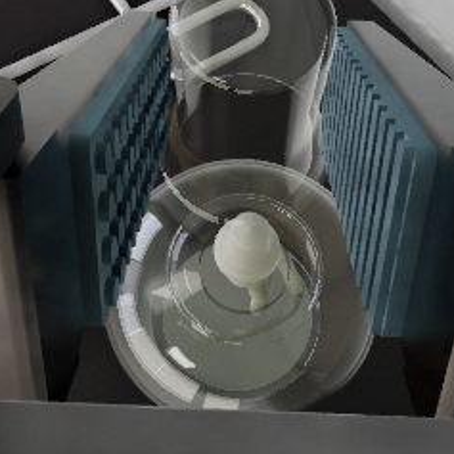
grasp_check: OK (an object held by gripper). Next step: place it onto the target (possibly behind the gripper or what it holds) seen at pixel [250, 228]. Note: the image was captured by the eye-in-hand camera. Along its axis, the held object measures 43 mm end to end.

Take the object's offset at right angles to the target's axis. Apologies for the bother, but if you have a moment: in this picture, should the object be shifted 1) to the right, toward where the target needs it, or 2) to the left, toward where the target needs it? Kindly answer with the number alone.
1
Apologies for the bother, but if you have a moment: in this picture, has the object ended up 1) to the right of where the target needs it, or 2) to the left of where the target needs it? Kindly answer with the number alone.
2
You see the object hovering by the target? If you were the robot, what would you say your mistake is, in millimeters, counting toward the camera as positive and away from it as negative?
-5.8 mm
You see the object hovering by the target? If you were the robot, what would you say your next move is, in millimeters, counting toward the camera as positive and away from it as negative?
+5.8 mm
